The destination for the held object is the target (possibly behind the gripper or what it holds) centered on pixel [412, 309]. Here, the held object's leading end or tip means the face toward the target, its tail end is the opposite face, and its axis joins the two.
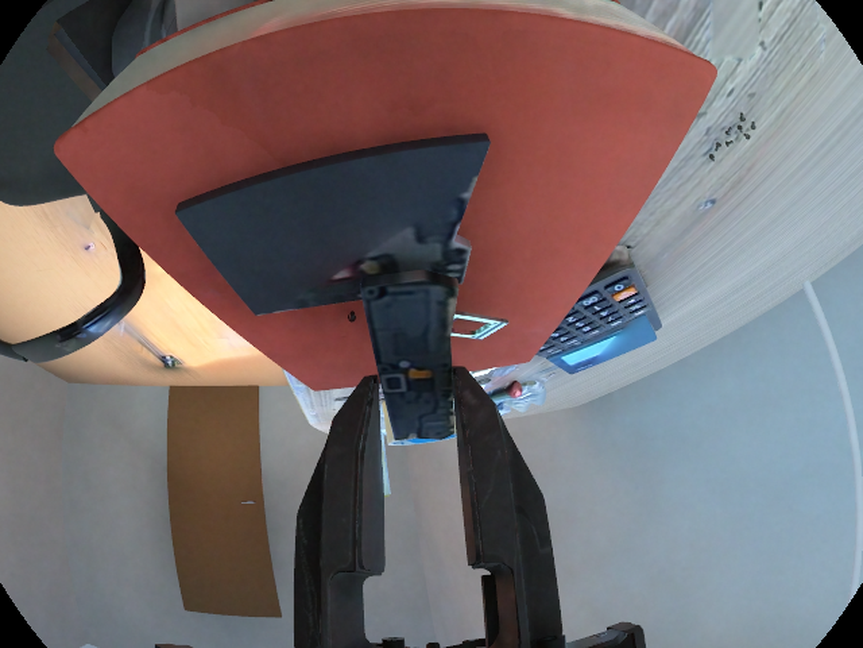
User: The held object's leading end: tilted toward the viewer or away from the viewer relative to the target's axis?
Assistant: Away

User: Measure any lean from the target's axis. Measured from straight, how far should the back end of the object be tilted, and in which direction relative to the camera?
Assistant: 24°, away from the camera

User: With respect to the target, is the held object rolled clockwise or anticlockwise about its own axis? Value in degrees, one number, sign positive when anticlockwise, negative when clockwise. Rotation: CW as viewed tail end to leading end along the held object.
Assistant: -1

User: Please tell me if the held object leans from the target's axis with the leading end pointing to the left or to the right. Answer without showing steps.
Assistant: Right

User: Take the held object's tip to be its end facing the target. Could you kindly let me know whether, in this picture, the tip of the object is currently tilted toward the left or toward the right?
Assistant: The tip is tilted toward the right.

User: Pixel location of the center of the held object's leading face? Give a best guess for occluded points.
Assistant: [418, 372]

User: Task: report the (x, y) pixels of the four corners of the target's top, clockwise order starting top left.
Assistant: [46, 149], [727, 63], [530, 362], [313, 392]

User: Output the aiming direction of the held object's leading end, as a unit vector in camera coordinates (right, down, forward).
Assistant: [-0.06, -0.67, 0.74]

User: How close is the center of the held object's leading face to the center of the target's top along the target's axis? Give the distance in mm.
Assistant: 19.3 mm

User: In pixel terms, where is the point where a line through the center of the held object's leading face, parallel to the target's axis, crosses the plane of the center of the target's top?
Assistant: [409, 310]
